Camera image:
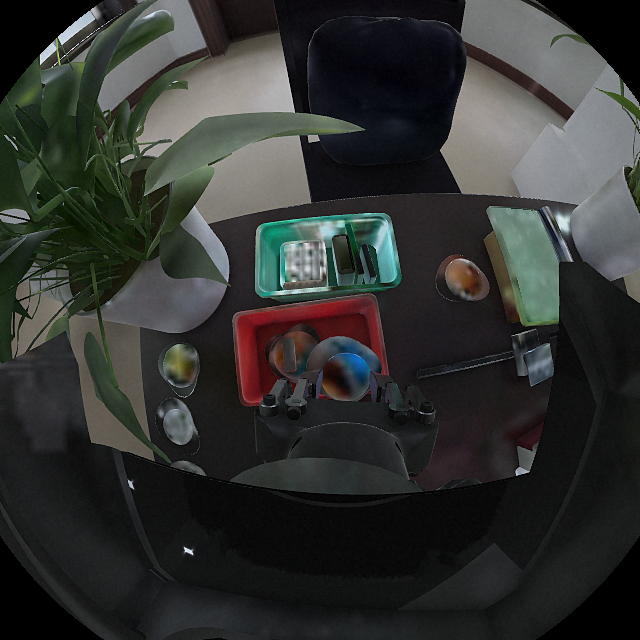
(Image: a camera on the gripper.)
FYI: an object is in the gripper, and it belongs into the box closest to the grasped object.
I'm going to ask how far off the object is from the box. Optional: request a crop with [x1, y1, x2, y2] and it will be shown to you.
[170, 140, 560, 530]
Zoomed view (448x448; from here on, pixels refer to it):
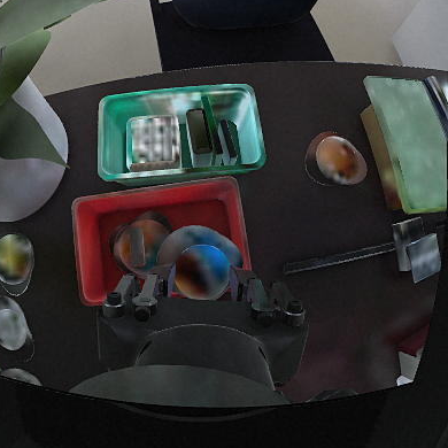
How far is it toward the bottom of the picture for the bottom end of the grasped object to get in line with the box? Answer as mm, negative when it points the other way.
-17.8
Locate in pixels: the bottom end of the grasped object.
[199, 263]
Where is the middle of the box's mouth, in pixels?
[157, 242]
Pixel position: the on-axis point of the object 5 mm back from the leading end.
[199, 264]
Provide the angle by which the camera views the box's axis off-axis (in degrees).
8°
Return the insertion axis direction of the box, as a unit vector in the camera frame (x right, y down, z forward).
[0.08, 0.18, 0.98]
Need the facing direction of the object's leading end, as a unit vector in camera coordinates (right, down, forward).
[0.09, 0.05, 0.99]
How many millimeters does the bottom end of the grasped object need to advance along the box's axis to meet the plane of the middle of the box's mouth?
Unclear from nearly end-on: probably 0 to 22 mm. A look from the side would settle it.
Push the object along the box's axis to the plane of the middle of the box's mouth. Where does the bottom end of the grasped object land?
[199, 263]
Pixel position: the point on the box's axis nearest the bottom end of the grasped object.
[156, 241]
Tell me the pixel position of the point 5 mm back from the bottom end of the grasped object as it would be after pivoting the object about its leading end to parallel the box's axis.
[199, 263]
